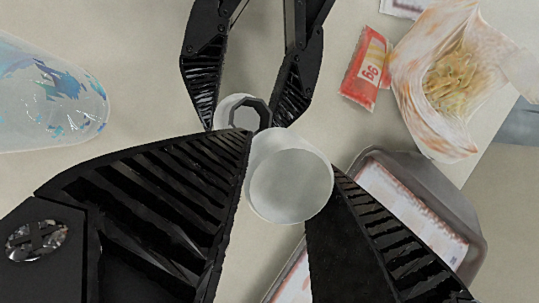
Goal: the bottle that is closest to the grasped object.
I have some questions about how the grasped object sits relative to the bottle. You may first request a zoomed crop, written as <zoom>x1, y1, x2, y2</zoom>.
<zoom>160, 70, 350, 260</zoom>
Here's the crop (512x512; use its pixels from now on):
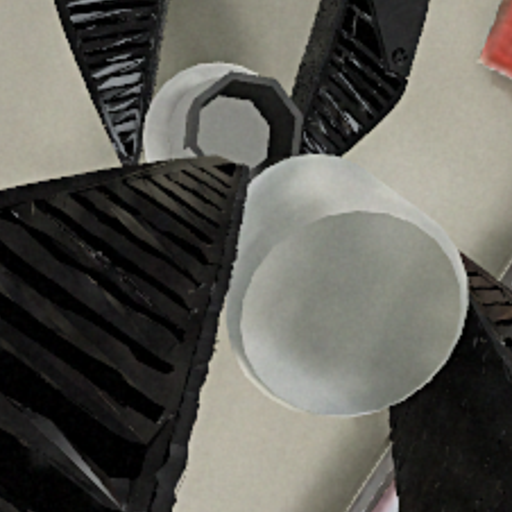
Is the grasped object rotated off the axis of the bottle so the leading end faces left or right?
Right
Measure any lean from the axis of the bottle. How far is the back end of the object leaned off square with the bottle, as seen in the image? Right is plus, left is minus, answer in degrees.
-7°
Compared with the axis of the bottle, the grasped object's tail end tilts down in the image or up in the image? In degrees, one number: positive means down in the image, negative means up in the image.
10
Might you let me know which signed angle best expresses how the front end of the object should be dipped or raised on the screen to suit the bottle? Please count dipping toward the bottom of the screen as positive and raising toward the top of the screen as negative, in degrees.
+10°
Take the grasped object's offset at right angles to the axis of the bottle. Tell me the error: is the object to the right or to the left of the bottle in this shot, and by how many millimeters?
To the right, 7.3 millimeters
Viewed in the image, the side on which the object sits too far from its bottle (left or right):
Right
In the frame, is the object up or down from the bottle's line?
It's down from the line in the frame.
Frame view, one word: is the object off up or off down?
down
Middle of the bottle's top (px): [247, 130]
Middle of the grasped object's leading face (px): [313, 240]
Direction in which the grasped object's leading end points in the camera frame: [-0.13, -0.28, 0.95]
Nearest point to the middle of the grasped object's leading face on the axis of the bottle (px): [266, 123]
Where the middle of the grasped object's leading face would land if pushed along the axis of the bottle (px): [286, 226]
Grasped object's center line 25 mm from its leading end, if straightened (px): [379, 273]
